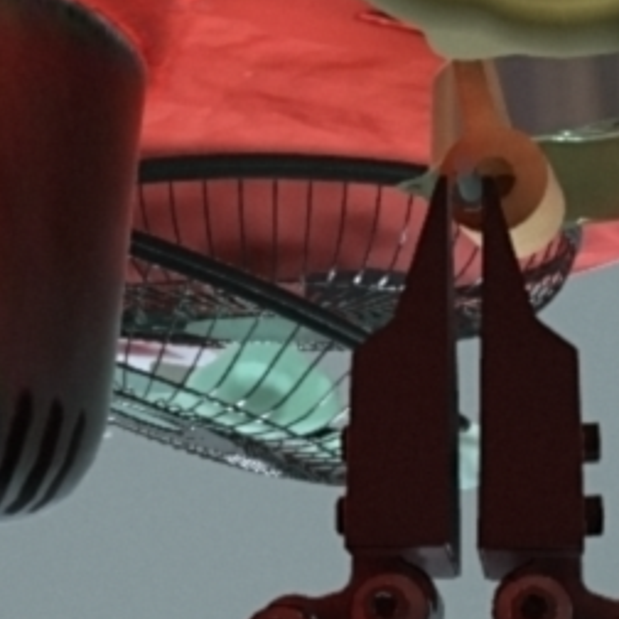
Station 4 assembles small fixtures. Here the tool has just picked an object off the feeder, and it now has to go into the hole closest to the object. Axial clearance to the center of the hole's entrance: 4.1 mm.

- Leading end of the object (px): [472, 195]
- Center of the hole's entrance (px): [492, 178]
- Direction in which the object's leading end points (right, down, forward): [0.15, 0.24, 0.96]
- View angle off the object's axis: 15°
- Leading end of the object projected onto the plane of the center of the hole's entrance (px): [477, 201]
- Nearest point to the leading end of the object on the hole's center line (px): [486, 171]
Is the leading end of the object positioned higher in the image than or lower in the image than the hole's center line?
Lower
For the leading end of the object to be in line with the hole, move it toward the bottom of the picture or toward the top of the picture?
Up
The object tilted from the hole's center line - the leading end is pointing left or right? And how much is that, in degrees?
Left, 10°
